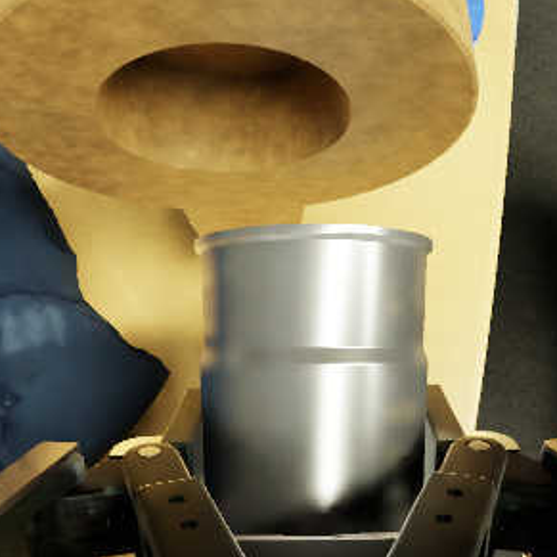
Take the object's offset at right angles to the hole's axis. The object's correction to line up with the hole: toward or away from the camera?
Toward
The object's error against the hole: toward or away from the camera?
Away
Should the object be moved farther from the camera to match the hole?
No
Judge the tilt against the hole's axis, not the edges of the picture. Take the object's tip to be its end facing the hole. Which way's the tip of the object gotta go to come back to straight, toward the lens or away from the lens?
Away
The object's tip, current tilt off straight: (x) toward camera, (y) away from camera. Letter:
x
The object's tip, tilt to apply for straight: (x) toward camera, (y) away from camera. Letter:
y
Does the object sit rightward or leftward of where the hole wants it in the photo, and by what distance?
Rightward, 21.7 mm
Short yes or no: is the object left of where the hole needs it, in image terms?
No
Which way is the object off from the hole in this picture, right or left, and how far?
Right, 21.7 mm
